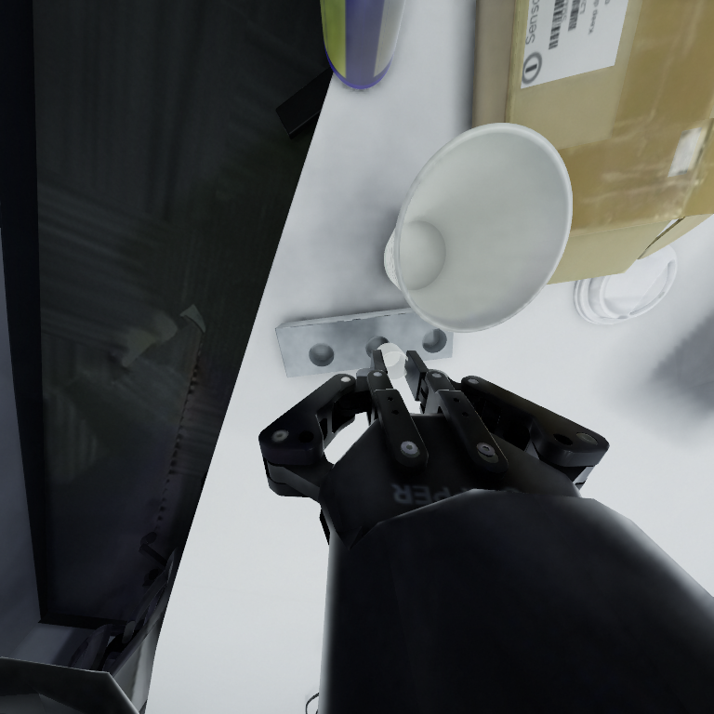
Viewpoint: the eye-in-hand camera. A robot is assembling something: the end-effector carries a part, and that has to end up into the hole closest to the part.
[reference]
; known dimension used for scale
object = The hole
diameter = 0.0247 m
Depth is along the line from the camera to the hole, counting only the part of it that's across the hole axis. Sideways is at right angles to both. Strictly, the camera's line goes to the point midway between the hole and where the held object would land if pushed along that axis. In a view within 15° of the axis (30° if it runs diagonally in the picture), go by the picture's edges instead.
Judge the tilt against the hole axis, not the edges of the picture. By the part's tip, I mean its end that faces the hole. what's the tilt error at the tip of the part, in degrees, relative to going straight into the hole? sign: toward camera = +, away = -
-4°
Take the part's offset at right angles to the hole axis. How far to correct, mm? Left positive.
5.5 mm
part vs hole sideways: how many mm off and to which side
5.5 mm, right
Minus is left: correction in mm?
-5.5 mm
